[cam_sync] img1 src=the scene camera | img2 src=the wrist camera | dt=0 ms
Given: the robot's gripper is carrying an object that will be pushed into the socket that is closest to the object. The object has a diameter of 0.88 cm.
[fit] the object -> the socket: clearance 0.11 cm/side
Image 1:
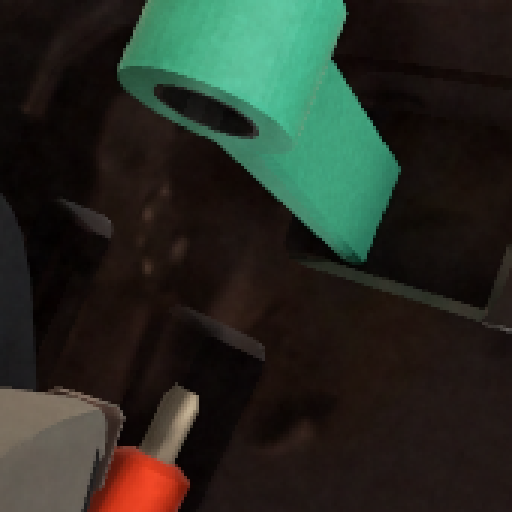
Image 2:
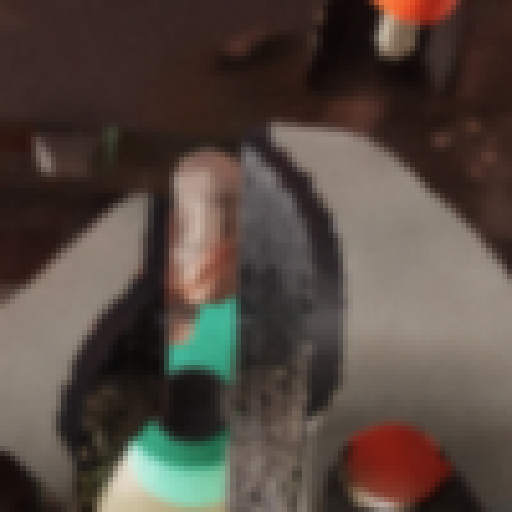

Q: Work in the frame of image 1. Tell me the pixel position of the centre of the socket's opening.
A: (206, 112)

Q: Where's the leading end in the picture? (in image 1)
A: (87, 397)

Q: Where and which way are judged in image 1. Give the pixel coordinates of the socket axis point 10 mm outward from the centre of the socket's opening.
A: (172, 194)

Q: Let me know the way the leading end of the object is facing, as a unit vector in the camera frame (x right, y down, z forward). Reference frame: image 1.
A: [0.30, -0.95, 0.04]

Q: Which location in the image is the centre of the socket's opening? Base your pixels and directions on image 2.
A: (192, 404)

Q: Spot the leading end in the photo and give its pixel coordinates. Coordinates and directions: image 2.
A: (207, 280)

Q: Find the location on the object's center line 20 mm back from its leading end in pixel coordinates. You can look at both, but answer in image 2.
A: (209, 171)

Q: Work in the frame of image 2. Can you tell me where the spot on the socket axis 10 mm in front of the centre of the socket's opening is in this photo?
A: (192, 375)

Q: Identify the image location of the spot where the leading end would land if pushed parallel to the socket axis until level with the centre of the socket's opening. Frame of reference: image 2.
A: (206, 394)

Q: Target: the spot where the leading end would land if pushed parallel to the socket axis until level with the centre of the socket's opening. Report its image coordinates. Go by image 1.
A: (201, 116)

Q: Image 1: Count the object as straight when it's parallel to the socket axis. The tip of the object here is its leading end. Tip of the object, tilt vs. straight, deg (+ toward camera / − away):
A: 5°

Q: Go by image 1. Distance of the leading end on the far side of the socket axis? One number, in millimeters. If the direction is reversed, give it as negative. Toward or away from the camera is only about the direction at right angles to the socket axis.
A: 2.6

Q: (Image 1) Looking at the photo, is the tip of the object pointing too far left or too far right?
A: It's pointing too far left.

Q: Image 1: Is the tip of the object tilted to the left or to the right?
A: The tip is tilted to the left.

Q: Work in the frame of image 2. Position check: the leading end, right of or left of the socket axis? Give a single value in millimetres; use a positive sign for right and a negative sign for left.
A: 2.0
